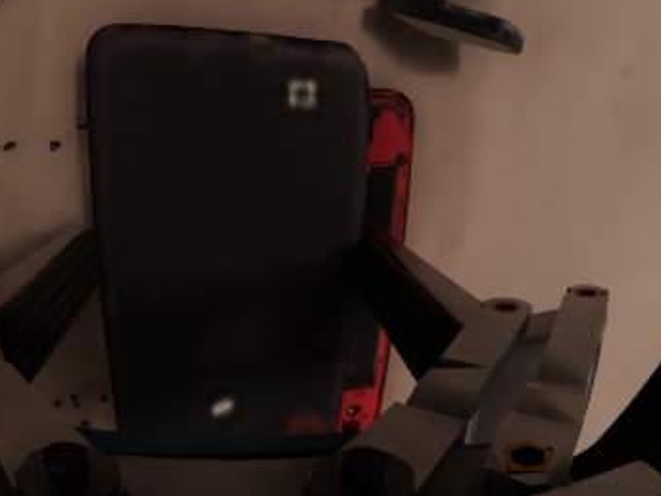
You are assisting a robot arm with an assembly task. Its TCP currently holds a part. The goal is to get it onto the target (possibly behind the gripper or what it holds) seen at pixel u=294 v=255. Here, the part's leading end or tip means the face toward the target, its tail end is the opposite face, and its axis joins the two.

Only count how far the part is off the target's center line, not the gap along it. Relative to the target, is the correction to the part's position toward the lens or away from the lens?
Toward the lens
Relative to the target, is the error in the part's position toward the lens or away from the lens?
Away from the lens
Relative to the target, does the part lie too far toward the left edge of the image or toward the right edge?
It lies too far toward the left edge.
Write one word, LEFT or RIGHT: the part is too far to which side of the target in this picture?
LEFT
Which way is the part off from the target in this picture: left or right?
left
